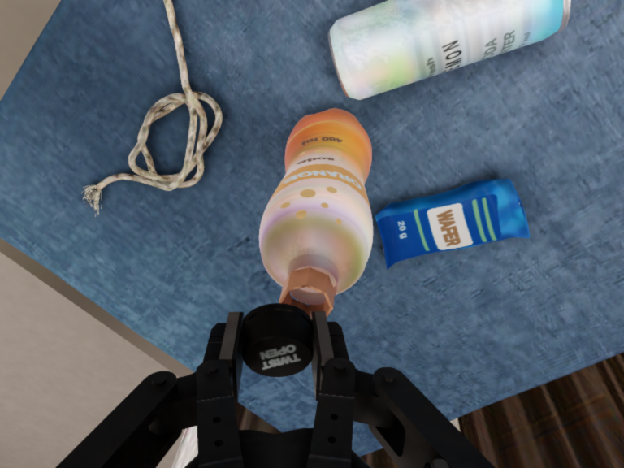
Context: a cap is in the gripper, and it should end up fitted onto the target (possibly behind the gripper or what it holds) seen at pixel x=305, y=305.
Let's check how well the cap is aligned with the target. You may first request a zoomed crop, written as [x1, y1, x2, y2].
[170, 240, 340, 410]
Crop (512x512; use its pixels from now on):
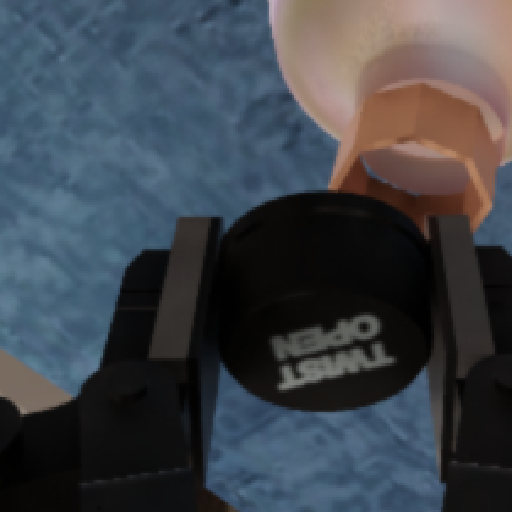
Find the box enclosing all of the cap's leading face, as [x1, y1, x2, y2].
[216, 191, 429, 326]
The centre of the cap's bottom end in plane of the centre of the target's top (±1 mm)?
No
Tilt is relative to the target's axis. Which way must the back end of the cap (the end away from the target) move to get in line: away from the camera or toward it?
Toward it
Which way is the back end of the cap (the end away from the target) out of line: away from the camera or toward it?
Away from the camera
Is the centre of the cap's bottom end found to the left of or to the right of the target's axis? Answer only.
Left
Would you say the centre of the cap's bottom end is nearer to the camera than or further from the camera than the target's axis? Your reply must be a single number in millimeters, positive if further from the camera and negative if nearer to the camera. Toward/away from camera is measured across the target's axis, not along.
-1.0
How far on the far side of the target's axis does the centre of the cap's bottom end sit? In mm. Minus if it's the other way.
-1.0
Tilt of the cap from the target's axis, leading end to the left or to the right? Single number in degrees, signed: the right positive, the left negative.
-10
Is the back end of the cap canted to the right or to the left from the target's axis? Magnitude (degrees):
Right, 10°
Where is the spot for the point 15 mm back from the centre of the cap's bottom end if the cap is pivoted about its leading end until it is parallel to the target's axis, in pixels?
(306, 336)
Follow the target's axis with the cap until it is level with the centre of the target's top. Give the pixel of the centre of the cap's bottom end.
(343, 179)
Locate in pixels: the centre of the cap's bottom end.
(324, 262)
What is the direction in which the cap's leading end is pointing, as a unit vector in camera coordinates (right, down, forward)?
[-0.06, -0.63, 0.77]
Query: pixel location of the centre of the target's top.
(410, 197)
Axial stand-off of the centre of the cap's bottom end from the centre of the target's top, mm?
19.1 mm
